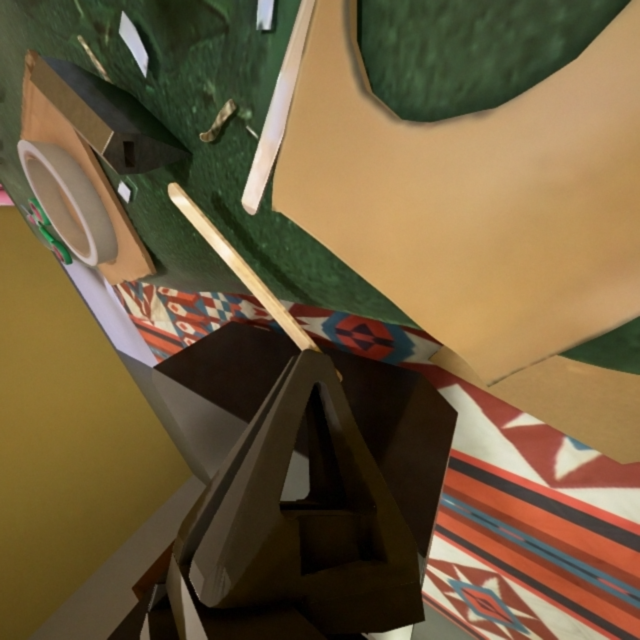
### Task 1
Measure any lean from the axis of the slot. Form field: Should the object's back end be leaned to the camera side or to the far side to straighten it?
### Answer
The back end should be leaned 9° to the camera side.
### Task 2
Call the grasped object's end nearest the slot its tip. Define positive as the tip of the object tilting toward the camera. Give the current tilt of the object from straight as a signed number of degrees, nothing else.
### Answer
9
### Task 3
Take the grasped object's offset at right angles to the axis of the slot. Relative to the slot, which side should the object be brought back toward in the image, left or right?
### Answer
Left
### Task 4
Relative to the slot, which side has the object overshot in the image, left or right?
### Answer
Right
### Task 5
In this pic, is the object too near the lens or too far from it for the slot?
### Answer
Too far
